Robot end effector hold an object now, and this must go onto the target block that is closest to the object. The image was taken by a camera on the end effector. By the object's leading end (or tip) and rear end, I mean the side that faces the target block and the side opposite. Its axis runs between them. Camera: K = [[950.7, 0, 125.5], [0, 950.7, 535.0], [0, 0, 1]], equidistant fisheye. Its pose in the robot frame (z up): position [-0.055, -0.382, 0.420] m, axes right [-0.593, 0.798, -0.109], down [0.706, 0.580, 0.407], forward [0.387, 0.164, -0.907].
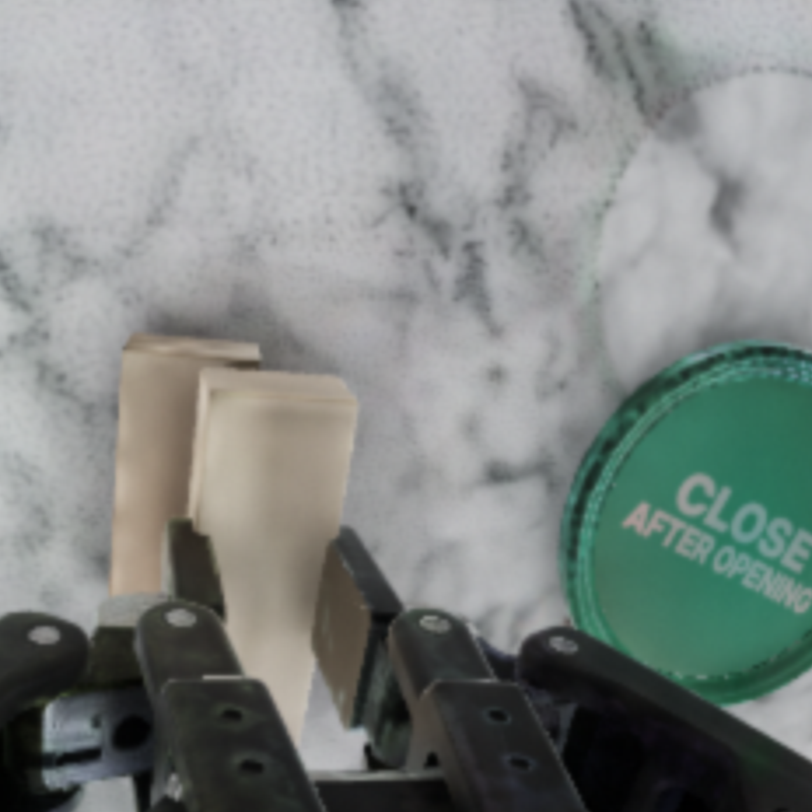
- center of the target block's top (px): (176,545)
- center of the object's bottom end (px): (247,562)
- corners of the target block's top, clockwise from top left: (119,346), (263,358), (222,714), (101,702)
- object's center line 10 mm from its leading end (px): (255,587)
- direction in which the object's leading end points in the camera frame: [-0.02, -0.44, 0.90]
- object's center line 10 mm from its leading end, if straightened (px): (248,586)
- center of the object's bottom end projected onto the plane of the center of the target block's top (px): (247,556)

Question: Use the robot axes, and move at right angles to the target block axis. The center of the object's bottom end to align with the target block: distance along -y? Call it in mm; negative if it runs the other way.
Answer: 12.1

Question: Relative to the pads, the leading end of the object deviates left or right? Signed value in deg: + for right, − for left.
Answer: 0

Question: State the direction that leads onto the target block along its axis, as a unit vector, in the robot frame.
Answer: [0.00, 0.00, -1.00]

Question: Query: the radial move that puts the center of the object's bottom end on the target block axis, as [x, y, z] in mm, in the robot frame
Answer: [7.0, -12.1, 0.0]

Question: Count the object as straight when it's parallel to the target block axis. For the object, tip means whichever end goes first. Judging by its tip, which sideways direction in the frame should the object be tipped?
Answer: Right

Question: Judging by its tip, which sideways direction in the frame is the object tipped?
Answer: Left

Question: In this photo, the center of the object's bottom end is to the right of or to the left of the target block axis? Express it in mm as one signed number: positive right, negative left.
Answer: 13.9

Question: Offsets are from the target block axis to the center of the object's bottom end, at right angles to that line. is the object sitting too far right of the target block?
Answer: yes

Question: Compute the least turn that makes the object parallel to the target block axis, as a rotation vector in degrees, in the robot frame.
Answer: [7, 3, 0]

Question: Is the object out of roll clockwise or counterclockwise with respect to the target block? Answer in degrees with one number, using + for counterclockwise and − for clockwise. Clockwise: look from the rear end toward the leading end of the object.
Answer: 0

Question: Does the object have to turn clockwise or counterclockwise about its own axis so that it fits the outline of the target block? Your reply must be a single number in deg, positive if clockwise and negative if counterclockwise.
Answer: 0
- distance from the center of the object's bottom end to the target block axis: 14.0 mm
